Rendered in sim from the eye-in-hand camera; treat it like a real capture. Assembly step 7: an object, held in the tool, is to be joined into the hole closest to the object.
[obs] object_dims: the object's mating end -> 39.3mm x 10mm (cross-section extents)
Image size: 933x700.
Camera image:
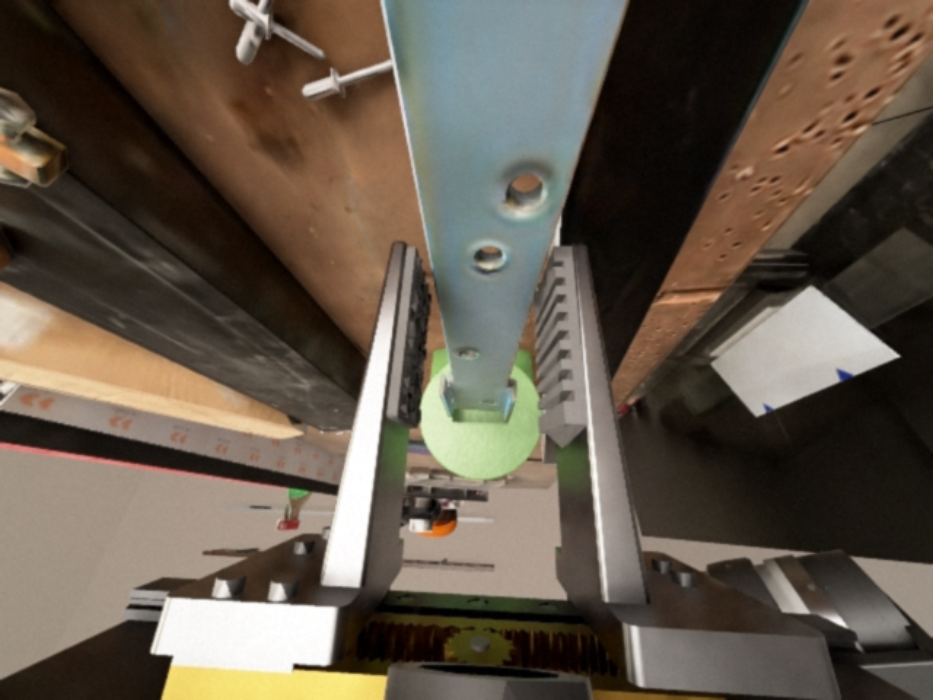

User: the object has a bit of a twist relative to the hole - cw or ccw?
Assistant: cw
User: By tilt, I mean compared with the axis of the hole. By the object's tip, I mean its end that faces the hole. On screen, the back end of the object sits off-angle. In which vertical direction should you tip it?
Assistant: Down
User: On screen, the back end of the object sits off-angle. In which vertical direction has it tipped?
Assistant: Up
